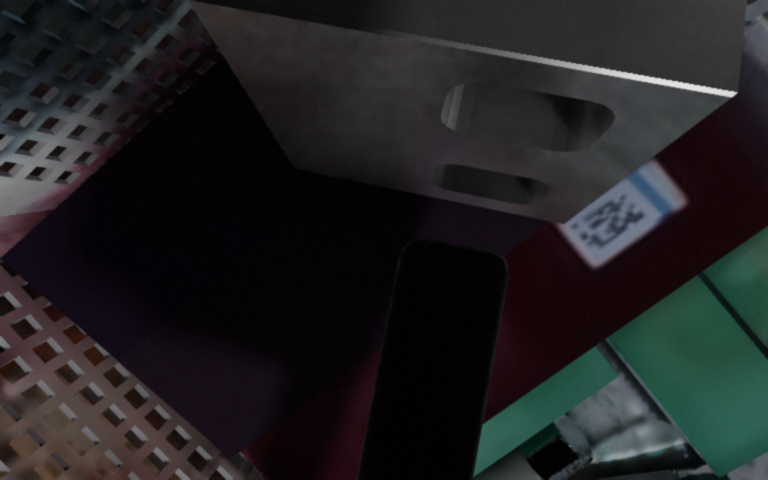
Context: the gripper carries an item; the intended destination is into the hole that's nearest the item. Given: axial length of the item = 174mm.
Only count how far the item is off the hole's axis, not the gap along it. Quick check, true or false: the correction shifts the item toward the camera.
True

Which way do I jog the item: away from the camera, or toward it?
toward

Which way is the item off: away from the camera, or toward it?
away

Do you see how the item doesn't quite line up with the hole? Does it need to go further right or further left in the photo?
It needs to go further right.

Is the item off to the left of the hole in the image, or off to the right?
It's off to the left.

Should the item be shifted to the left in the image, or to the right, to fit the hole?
It should be shifted to the right.
